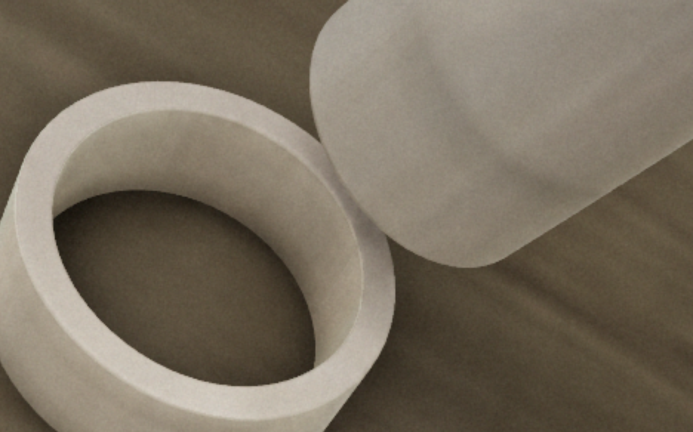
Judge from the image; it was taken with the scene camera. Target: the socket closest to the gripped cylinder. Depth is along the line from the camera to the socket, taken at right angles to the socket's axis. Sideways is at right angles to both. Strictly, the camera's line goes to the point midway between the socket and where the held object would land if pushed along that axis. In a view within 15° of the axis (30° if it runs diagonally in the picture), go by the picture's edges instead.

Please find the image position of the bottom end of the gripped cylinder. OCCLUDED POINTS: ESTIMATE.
(423,134)
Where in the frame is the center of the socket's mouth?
(212,242)
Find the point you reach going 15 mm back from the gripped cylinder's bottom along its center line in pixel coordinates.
(525,59)
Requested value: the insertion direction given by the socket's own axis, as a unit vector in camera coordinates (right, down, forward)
[-0.37, 0.46, 0.81]
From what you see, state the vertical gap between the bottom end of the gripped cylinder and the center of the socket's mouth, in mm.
13.1 mm
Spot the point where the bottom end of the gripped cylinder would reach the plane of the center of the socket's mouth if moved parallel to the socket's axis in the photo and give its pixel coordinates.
(372,210)
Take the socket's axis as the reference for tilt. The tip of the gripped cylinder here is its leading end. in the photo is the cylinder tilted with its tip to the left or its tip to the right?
left
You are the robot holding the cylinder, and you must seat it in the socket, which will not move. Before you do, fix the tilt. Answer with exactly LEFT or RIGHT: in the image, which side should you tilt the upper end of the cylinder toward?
LEFT
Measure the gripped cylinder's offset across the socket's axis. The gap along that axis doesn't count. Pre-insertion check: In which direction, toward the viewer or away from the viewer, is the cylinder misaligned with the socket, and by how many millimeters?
Away from the viewer, 15.5 mm
